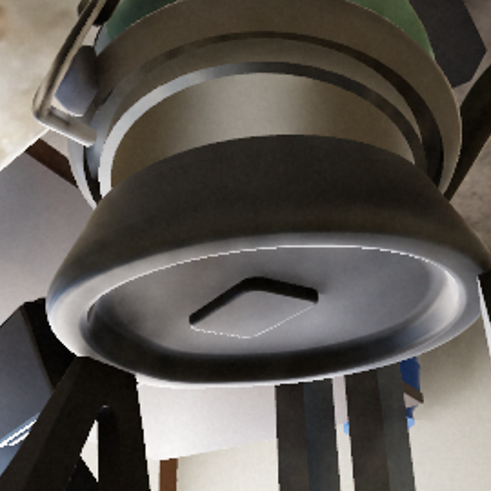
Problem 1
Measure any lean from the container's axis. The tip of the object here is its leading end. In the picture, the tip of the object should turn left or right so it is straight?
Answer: right
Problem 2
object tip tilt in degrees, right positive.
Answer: -3
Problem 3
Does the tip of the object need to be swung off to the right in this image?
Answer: Yes.
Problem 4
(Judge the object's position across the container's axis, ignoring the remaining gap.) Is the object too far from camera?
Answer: Yes
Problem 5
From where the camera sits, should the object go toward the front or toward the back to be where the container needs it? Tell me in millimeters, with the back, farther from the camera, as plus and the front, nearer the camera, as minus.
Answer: -7.0 mm
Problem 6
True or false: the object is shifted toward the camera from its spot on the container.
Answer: False
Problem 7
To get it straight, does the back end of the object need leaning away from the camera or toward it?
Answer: Toward the camera
